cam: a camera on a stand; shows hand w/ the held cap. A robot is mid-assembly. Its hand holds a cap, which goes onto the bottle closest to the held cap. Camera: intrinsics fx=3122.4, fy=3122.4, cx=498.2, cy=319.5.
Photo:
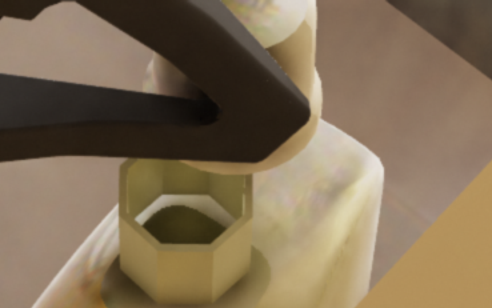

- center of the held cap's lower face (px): (231, 106)
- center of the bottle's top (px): (186, 191)
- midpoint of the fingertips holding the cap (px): (281, 62)
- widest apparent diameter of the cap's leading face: 179 px
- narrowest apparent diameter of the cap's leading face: 135 px
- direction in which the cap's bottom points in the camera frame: [-0.10, 0.60, 0.80]
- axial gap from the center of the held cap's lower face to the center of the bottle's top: 16.5 mm
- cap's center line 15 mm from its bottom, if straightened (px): (233, 62)
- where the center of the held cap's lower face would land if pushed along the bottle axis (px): (230, 151)
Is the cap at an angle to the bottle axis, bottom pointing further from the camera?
no
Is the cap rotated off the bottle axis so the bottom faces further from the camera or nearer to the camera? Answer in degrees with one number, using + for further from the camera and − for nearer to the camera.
-12
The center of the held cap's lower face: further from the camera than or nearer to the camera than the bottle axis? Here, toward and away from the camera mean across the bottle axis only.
further
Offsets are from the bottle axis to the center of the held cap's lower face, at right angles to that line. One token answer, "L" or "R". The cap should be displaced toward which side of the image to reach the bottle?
L
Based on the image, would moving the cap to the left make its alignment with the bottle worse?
No
